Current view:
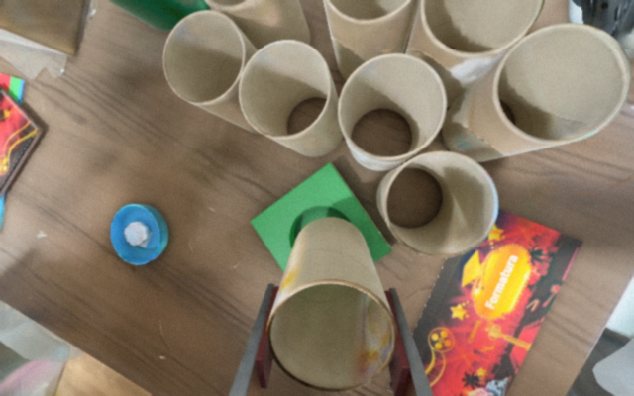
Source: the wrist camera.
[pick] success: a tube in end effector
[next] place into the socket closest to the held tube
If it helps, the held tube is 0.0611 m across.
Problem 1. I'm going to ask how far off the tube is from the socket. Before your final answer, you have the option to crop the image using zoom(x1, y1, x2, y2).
zoom(230, 180, 440, 390)
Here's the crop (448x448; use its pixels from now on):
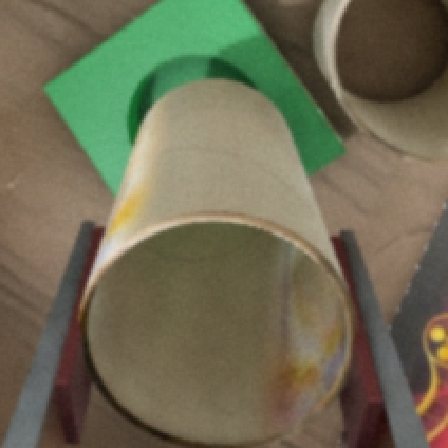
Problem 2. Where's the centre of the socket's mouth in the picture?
(196, 125)
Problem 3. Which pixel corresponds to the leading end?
(214, 153)
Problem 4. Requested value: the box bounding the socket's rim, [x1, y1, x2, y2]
[127, 54, 267, 196]
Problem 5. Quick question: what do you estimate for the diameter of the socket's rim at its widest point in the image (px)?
144
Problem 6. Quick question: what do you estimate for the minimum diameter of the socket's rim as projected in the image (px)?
138
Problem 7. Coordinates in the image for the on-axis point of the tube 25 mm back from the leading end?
(214, 183)
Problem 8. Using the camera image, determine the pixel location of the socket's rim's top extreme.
(196, 54)
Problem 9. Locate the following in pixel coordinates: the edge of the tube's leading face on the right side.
(292, 152)
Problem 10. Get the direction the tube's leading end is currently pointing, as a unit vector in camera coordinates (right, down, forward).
[0.05, -0.22, 0.98]
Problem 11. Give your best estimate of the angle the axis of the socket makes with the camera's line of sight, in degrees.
15
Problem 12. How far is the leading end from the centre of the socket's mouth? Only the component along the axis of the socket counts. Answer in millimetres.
Hard to tell from this far: about 7 to 32 mm. A closer look would settle it.
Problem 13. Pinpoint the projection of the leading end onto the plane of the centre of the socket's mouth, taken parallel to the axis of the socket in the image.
(221, 141)
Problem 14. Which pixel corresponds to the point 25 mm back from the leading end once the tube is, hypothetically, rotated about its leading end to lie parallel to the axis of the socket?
(204, 171)
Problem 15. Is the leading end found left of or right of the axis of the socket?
right
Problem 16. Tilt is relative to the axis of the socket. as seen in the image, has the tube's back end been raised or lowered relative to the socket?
it's been lowered.
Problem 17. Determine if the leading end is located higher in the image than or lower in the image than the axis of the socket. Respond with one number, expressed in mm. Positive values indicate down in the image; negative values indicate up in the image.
6.3
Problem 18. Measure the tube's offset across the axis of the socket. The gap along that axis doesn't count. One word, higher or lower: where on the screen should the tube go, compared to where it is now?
higher
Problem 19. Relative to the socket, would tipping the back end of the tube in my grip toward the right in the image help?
No
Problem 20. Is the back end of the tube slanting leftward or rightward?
It slants rightward.
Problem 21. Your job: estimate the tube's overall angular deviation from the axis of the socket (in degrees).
13
